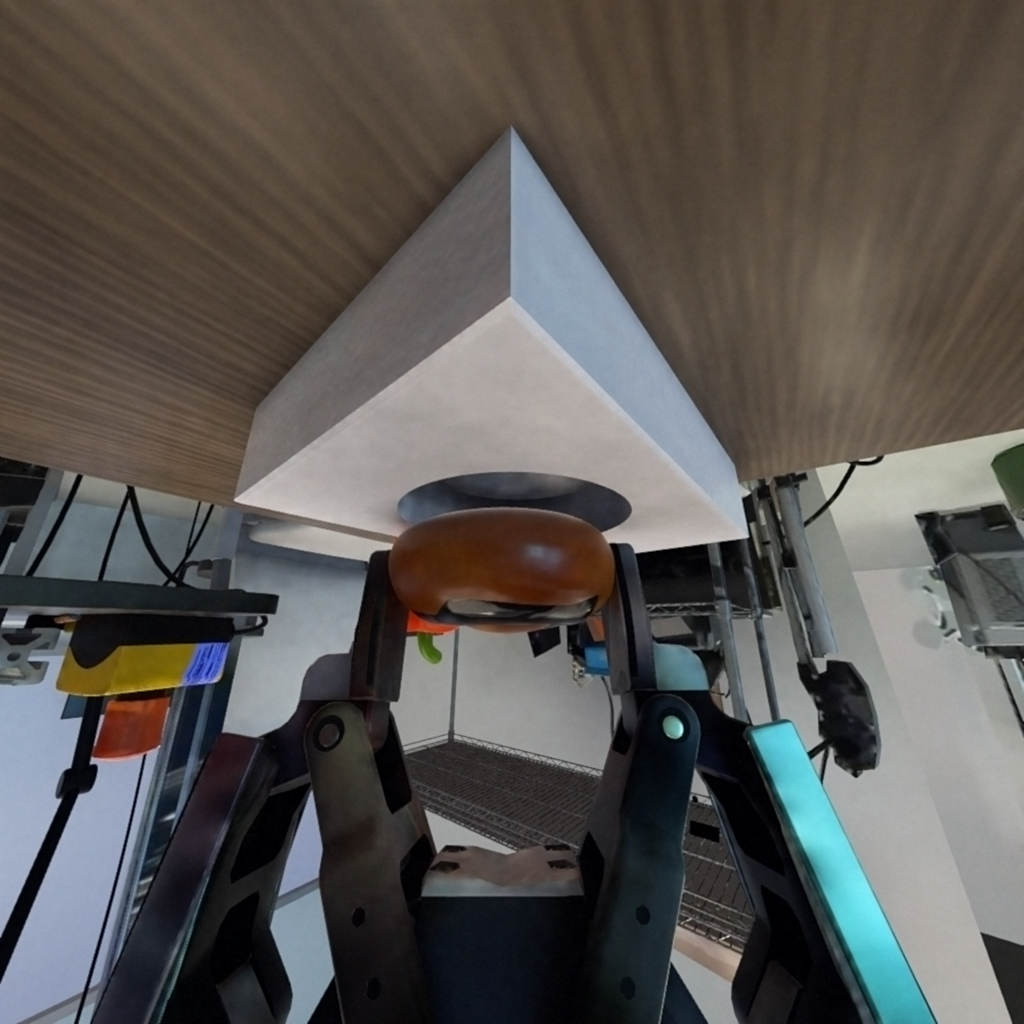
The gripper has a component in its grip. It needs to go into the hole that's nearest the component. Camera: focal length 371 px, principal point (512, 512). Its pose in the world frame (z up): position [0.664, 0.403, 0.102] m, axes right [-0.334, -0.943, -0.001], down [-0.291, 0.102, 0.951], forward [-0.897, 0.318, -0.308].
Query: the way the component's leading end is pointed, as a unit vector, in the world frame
[0.03, 0.02, -1.00]
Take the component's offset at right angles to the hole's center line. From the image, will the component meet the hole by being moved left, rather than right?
No
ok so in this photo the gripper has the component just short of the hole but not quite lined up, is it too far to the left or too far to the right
too far to the left
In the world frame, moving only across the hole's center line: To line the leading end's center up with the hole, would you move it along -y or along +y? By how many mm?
5.4 mm -y
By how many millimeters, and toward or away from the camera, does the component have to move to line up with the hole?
5.5 mm toward the camera.
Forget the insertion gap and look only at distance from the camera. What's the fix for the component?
Move it toward the camera.
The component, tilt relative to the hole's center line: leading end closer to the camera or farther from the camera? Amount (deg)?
1 degree closer
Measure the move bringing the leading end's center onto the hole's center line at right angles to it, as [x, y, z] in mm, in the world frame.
[3.9, -5.4, 0.0]
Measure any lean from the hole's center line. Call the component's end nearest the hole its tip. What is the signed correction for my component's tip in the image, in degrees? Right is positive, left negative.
2°
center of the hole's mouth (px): (514, 518)
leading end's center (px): (501, 530)
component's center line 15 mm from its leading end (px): (502, 581)
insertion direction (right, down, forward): [0.00, -0.95, 0.31]
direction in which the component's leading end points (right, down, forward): [-0.03, -0.96, 0.29]
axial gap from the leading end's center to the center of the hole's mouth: 2.2 mm
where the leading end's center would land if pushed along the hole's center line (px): (501, 523)
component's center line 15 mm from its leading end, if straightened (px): (501, 580)
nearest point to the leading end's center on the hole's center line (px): (514, 525)
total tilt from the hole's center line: 2 degrees
